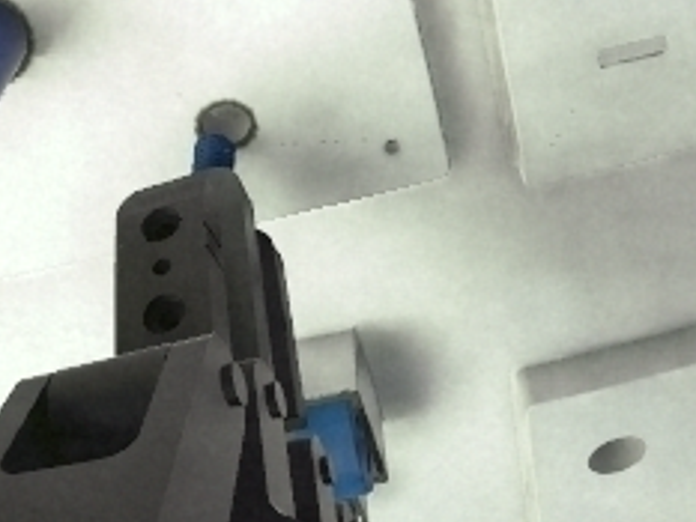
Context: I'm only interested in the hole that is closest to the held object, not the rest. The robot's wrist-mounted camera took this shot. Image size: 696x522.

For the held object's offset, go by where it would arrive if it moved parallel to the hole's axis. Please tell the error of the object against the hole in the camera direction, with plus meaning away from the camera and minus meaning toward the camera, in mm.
+3 mm

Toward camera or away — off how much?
3 mm away from the camera.

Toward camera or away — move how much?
3 mm toward the camera.

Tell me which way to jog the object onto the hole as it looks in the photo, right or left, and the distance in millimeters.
Right, 2 millimeters

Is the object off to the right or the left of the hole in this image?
The left

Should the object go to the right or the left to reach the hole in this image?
The right
